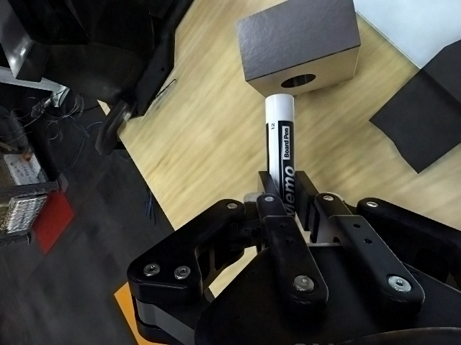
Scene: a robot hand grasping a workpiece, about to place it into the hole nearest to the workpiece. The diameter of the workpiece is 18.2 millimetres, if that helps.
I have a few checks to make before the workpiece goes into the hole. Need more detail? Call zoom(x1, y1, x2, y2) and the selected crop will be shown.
zoom(200, 0, 380, 180)
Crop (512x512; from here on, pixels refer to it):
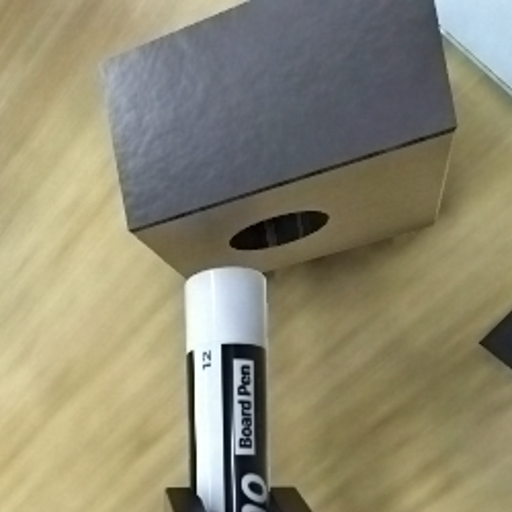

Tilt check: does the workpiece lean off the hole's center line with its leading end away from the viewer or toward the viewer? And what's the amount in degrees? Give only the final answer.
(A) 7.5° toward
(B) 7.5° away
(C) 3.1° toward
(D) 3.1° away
B

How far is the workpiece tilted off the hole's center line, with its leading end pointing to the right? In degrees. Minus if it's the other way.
+8.2

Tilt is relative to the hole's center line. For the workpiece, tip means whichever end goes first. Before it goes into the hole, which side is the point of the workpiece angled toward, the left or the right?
It's angled toward the right.

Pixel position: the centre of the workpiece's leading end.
(224, 281)

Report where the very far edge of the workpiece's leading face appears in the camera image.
(228, 294)

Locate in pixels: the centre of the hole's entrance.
(278, 231)

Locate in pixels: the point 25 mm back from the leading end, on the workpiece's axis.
(227, 388)

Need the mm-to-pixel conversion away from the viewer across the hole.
1.3

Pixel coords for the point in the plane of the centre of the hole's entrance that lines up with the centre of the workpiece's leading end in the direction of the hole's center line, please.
(217, 239)

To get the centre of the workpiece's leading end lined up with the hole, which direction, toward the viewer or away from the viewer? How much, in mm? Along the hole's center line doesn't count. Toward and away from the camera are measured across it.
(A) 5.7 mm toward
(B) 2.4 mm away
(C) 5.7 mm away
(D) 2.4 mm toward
C

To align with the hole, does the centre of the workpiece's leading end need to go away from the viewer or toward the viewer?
away

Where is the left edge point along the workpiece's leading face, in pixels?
(184, 285)

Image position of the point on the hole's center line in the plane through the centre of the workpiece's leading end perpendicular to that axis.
(285, 272)

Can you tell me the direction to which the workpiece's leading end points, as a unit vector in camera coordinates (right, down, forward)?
[0.00, -1.00, 0.10]

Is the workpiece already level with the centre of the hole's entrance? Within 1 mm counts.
no
